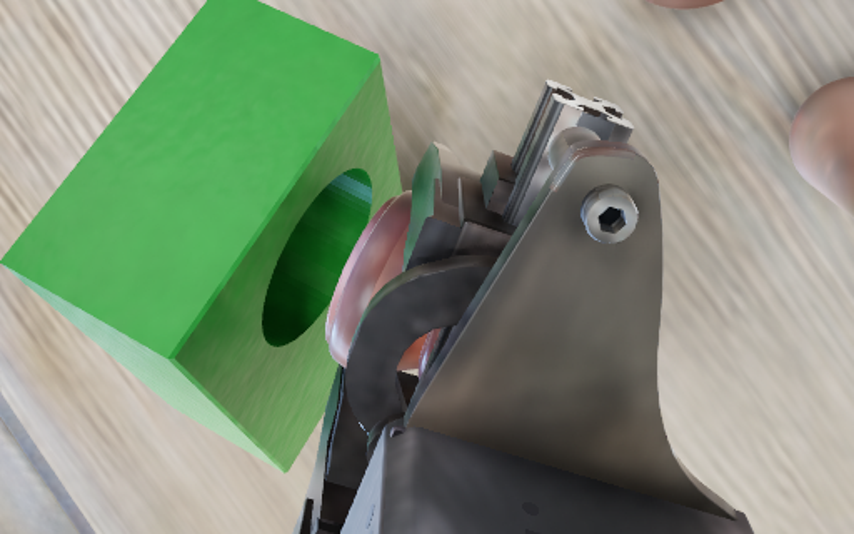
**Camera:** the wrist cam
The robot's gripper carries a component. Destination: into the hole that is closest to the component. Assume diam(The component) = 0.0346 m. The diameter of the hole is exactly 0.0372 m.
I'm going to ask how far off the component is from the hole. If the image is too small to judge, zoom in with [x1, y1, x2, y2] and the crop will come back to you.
[150, 90, 490, 430]
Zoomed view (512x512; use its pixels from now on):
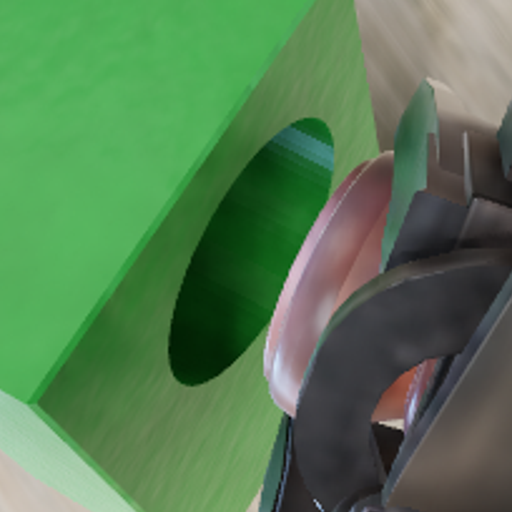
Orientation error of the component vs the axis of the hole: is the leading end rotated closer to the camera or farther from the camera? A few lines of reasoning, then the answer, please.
Leading end at [322, 270]
10 mm back along its center line: [396, 305]
If it were straight, that would be at [393, 307]
The difference has a component of 1.6 px farther from the camera
At about 2.01 px/mm, that's 1.6 / 2.01 = 0.8 mm
Its back end leans asin(0.8 / 10) = 5° that way, so its leading end points closer to the camera
Answer: closer
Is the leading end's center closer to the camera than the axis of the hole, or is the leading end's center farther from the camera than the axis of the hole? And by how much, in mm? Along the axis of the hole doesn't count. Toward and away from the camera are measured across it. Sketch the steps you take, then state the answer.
Leading end at [322, 270], hole at [256, 253]
Gap along the axis ≈ 10.2 mm
Pushed straight in, it lands at [250, 233]
Its miss has a component of 14.4 px closer to the camera
Scale that way ≈ 2.8 px/mm
Offset = 14.4 / 2.8 = 5.1 mm
Answer: closer, 5.1 mm
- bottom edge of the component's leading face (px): [268, 381]
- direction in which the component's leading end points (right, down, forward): [-0.89, -0.42, 0.16]
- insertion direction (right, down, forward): [-0.87, -0.44, 0.24]
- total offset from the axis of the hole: 5.5 mm
